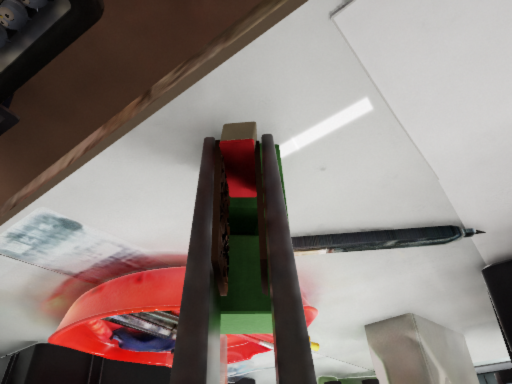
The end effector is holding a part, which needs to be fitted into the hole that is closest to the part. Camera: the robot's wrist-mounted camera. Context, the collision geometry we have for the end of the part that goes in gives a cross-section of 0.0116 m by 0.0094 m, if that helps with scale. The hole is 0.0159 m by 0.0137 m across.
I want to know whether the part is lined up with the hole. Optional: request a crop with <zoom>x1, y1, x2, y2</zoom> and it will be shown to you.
<zoom>150, 60, 330, 240</zoom>
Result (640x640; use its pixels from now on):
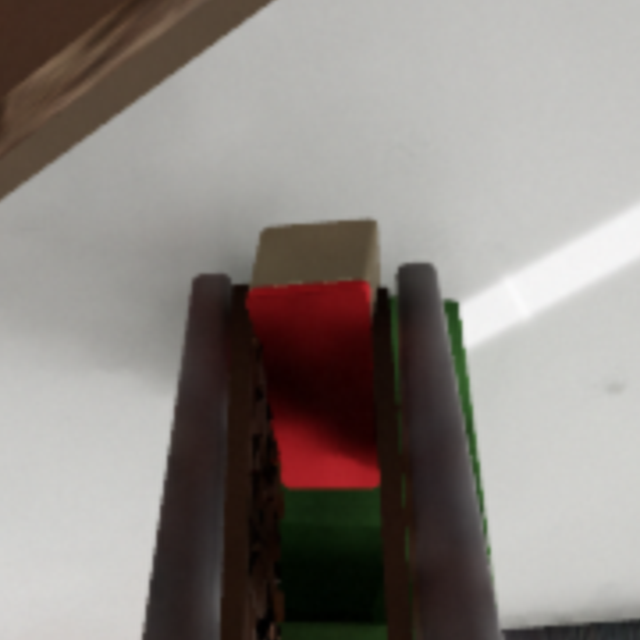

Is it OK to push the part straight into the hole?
Not yet. Tilt the part's back end 11 deg right and 4 deg farther from the camera, pivoting on its leading end. Turn it 9 deg counterclockwise, as seen from its back end. Move the part 2.9 mm right and 8.5 mm closer to the camera. Then push it straight in.

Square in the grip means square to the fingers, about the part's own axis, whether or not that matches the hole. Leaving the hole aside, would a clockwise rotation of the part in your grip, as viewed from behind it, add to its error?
Yes

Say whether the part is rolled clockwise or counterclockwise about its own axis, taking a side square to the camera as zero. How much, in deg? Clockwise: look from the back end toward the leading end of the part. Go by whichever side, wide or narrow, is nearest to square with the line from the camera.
13 deg clockwise
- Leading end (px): (335, 457)
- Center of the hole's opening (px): (334, 573)
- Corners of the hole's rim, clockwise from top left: (267, 522), (396, 527), (404, 625), (267, 621)
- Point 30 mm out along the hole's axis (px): (372, 415)
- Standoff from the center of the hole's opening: 10.9 mm
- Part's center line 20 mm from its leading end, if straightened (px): (359, 342)
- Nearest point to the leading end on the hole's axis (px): (346, 521)
